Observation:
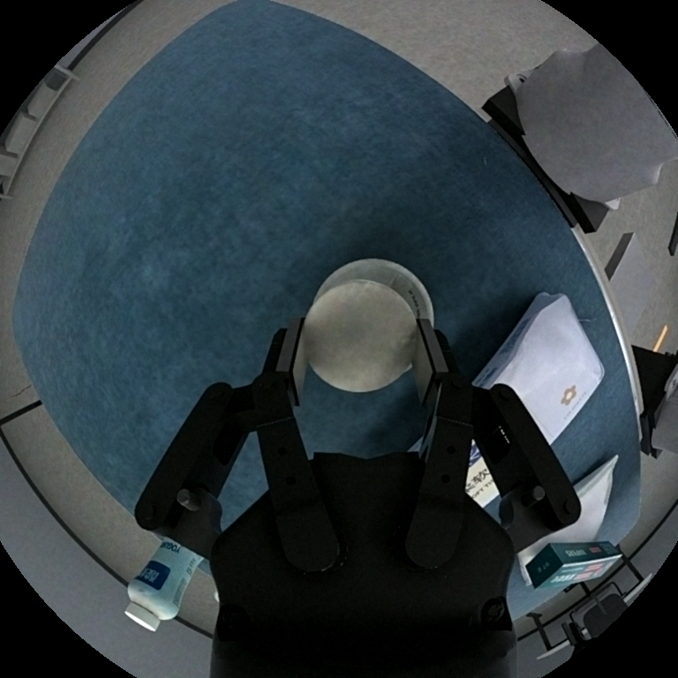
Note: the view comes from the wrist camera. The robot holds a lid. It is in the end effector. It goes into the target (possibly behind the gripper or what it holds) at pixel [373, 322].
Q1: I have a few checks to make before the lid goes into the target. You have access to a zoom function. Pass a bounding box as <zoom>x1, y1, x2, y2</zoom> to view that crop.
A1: <zoom>210, 150, 480, 420</zoom>
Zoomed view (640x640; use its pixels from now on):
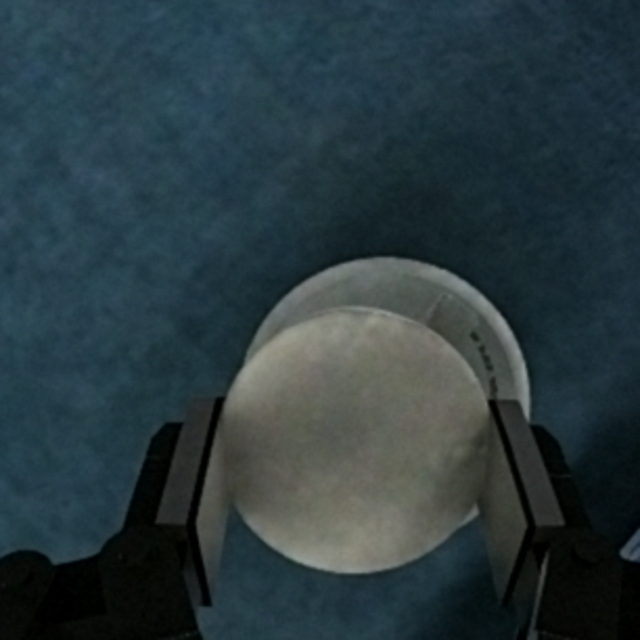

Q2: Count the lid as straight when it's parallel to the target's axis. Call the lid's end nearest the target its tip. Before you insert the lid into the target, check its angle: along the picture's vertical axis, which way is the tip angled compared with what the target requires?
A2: Up

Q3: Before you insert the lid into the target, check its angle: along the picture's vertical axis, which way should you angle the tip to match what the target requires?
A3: Down

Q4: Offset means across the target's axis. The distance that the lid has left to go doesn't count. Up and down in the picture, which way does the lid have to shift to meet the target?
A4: Up

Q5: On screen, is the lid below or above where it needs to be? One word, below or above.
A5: below

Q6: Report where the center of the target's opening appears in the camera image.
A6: (387, 407)

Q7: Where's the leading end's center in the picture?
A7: (352, 425)

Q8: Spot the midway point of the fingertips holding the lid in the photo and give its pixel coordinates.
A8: (355, 442)

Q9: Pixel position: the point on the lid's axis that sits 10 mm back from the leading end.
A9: (354, 437)

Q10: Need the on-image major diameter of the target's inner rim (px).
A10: 270

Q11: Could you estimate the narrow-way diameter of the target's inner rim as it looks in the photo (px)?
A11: 266

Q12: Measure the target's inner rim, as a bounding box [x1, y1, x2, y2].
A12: [250, 270, 519, 538]

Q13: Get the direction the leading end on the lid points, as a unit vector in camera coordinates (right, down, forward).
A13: [0.03, -0.29, 0.96]

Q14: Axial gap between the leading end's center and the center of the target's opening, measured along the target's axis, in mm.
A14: Hard to tell from nearly end-on: about 5 to 22 mm. A look from the side would help.

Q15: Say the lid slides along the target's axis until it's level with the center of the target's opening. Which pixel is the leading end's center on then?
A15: (350, 416)

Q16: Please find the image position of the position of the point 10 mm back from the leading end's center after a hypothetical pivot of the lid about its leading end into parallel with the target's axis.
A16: (354, 432)

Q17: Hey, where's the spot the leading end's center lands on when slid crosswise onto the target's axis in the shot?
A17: (392, 415)

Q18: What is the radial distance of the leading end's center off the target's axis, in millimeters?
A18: 9.1
